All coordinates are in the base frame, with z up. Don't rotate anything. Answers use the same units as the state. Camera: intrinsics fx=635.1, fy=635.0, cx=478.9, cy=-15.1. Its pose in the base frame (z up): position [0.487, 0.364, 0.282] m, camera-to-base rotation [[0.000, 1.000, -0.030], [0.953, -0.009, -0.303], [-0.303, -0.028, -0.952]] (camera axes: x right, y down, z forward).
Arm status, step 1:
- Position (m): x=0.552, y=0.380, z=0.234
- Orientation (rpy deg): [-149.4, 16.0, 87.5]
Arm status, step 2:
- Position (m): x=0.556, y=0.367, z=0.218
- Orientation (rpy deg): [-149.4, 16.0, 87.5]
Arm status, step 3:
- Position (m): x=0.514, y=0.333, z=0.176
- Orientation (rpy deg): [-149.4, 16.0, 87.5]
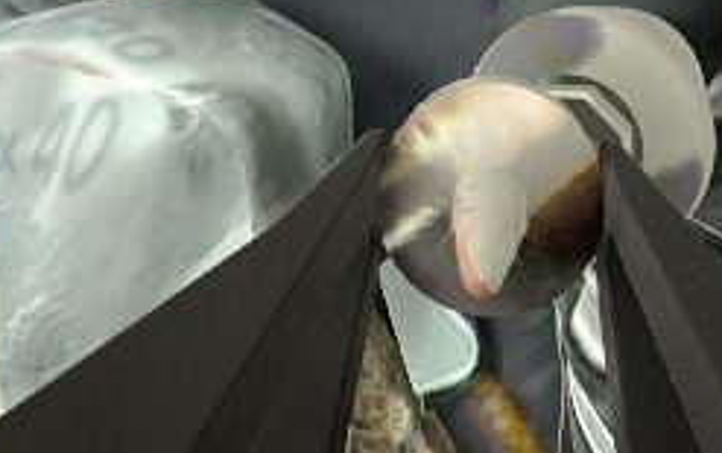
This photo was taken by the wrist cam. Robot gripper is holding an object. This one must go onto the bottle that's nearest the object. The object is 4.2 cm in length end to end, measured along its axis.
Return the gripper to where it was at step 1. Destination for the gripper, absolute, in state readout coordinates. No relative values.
x=0.552, y=0.380, z=0.234
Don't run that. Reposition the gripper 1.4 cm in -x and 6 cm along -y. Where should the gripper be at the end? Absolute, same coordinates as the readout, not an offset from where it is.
x=0.500, y=0.273, z=0.176
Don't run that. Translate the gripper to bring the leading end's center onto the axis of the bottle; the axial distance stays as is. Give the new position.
x=0.516, y=0.340, z=0.176
